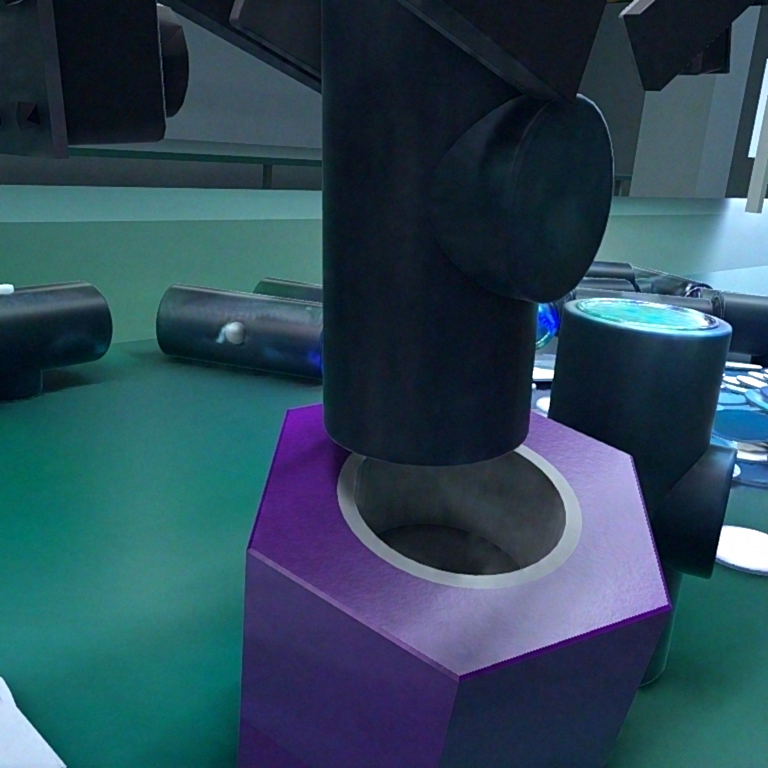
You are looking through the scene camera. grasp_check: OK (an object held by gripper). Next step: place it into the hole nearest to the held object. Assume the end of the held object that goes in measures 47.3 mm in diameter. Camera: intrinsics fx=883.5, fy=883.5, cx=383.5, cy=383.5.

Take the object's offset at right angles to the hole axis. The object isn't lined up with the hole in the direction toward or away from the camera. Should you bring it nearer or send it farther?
Nearer
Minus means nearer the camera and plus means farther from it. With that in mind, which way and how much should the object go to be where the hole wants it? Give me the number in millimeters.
-9 mm
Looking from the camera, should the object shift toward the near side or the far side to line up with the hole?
Near side
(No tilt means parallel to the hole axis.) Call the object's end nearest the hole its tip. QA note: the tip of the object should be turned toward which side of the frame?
Left
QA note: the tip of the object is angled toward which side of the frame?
Right
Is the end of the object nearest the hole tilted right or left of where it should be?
right
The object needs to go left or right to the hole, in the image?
Right
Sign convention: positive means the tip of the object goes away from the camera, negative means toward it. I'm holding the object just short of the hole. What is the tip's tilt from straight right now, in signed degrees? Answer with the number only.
-13
